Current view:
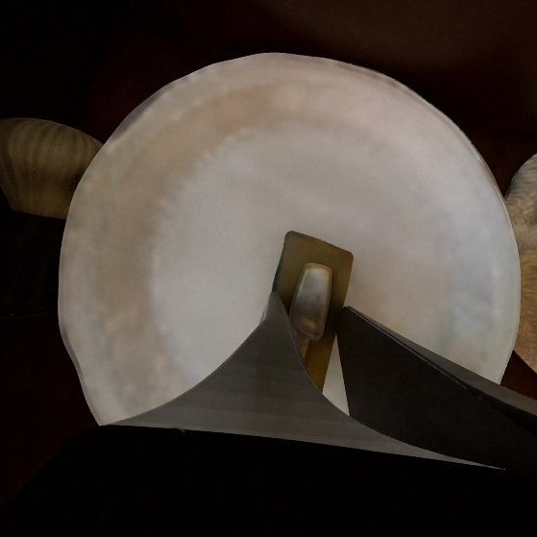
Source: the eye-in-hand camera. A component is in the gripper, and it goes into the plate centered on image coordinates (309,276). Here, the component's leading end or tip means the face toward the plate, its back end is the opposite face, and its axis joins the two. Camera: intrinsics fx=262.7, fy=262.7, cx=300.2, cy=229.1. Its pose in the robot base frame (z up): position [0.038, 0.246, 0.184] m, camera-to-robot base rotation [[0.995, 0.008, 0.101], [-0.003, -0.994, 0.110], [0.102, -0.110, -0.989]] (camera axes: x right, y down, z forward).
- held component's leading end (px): [303, 317]
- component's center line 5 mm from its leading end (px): [305, 321]
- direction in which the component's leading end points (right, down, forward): [-0.18, -0.06, 0.98]
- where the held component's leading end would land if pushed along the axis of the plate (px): [297, 306]

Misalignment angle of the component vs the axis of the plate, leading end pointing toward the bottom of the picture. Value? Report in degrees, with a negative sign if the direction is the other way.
-9.6

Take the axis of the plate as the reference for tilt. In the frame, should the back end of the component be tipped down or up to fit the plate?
up

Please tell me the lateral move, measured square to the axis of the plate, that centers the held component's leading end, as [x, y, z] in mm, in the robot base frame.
[6.5, 16.3, 0.0]

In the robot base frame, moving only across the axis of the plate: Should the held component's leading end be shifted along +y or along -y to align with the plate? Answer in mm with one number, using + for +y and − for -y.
+16.3

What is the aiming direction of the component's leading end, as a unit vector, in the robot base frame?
[-0.08, 0.17, -0.98]

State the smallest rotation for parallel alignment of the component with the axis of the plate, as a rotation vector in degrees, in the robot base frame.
[-10, -5, 0]

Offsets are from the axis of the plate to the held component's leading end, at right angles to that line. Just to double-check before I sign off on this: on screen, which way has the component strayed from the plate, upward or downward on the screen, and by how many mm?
Downward, 16.3 mm

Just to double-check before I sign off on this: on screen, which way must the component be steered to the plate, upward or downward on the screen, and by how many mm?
Upward, 16.3 mm

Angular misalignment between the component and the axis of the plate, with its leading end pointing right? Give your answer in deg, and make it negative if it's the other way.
-4.8

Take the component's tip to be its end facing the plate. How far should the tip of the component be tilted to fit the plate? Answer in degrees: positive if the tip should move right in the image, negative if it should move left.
+4.8°
